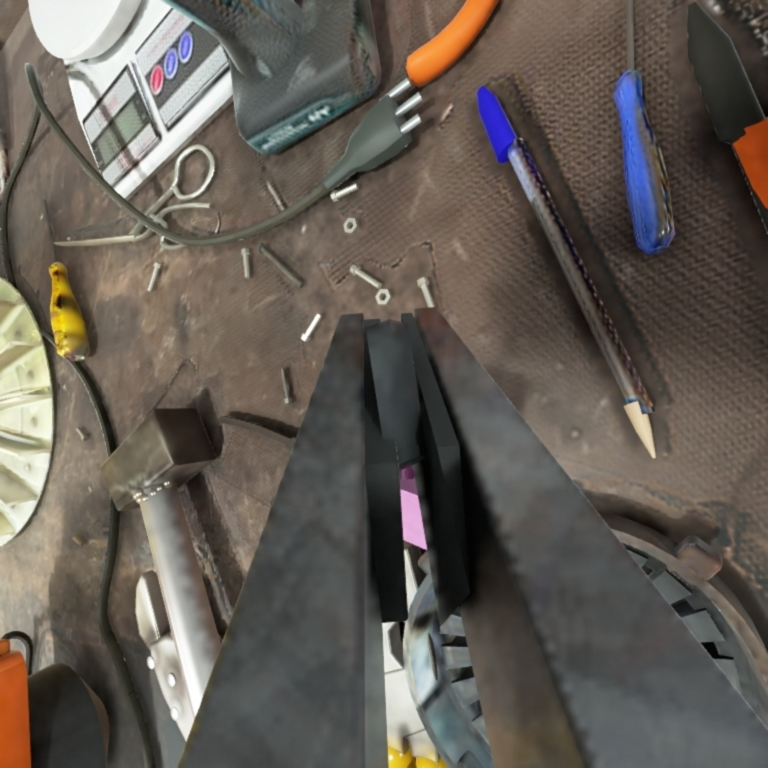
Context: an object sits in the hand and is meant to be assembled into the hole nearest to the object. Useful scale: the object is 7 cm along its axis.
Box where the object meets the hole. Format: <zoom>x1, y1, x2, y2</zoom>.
<zoom>320, 350, 480, 510</zoom>
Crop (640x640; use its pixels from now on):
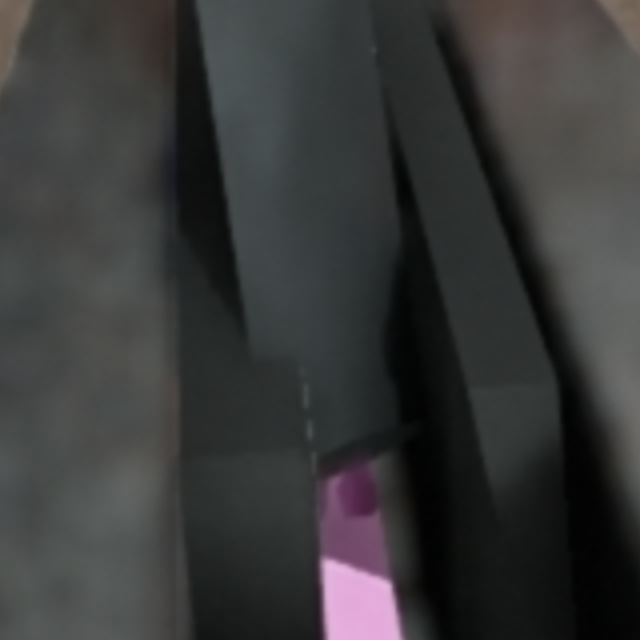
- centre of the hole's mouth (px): x=365, y=485
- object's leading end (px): x=319, y=509
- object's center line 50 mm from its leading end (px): x=287, y=174
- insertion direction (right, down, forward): [0.08, 0.81, 0.59]
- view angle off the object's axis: 15°
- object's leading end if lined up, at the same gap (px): x=365, y=475
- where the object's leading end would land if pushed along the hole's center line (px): x=320, y=519
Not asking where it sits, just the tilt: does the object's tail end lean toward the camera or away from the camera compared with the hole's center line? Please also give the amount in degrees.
toward, 26°
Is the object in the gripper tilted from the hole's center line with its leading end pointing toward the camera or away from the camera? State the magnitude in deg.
away, 26°
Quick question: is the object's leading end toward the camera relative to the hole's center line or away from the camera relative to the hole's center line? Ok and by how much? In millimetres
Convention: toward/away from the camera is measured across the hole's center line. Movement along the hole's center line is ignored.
toward, 2.7 mm
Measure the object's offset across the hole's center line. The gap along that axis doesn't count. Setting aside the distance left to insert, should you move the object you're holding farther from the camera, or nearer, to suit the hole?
Farther
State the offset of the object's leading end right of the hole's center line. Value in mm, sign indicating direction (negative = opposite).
-3.3
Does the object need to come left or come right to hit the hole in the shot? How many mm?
Right, 3.3 mm
